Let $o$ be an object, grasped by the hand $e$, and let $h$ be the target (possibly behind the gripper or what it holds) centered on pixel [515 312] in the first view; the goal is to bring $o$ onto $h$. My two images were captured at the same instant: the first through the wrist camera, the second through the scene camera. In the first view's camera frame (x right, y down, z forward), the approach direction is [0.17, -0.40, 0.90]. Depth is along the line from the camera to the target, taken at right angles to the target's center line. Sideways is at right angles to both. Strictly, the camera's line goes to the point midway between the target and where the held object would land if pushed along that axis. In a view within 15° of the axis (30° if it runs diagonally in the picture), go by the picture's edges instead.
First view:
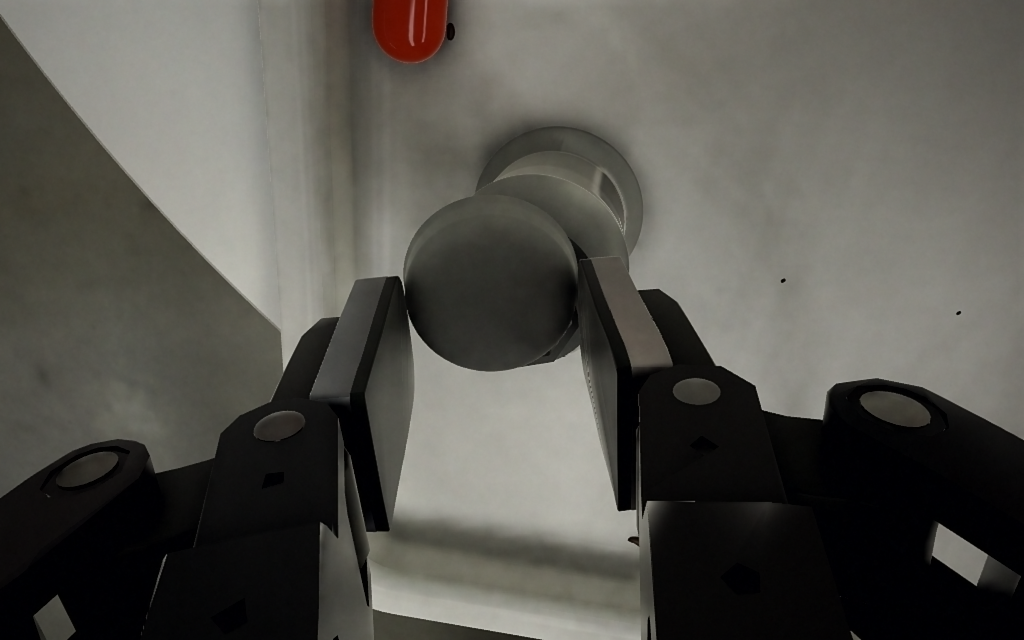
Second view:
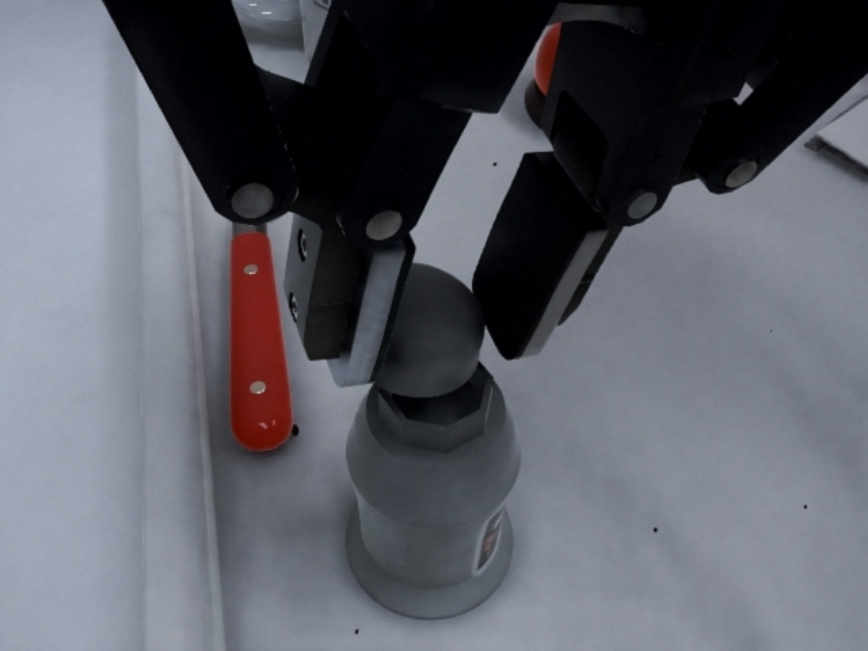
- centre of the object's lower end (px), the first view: (490, 278)
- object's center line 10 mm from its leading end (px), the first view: (491, 305)
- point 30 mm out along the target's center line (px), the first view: (481, 393)
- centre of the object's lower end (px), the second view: (410, 338)
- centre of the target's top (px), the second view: (437, 384)
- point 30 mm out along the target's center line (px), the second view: (442, 281)
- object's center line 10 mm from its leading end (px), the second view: (421, 305)
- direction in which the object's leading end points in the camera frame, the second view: [-0.24, 0.65, 0.73]
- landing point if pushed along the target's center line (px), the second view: (409, 357)
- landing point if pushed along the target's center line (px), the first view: (497, 266)

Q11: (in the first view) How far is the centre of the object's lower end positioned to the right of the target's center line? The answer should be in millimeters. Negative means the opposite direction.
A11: -6.4

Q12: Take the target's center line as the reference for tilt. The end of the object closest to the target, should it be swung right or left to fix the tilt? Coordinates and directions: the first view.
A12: It should be swung right.

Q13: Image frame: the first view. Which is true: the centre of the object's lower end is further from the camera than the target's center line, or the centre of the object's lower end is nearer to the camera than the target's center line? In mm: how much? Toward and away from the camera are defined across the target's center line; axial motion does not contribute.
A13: nearer, 6.6 mm

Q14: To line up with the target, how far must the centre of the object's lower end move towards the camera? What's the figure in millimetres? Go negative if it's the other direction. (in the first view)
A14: -6.6

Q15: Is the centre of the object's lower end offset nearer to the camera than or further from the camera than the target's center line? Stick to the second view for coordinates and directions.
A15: further
